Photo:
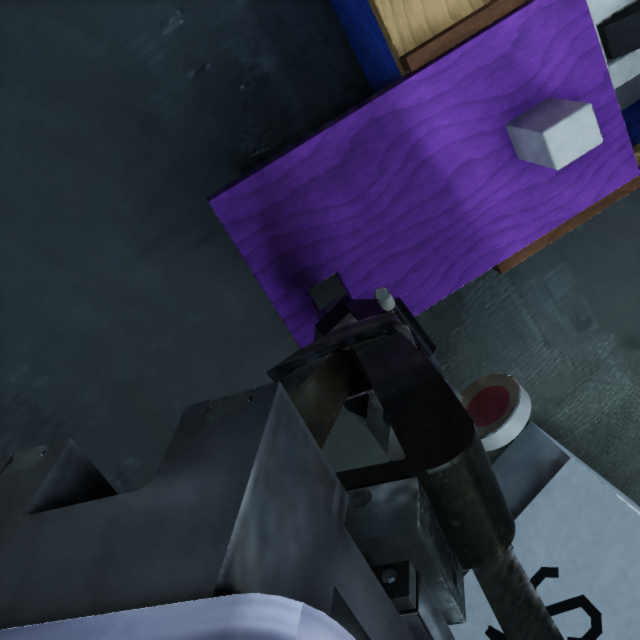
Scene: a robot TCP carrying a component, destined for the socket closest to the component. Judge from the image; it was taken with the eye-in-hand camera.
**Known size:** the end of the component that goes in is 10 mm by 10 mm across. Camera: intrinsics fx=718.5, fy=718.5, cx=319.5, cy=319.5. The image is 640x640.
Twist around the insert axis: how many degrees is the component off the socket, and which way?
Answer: 13.3°, counterclockwise
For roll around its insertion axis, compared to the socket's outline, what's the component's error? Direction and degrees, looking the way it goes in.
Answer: Counterclockwise 13.3°
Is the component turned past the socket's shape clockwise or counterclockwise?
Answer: counterclockwise
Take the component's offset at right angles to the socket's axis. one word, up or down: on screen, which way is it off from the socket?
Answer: down
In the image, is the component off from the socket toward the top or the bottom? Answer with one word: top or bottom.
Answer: bottom
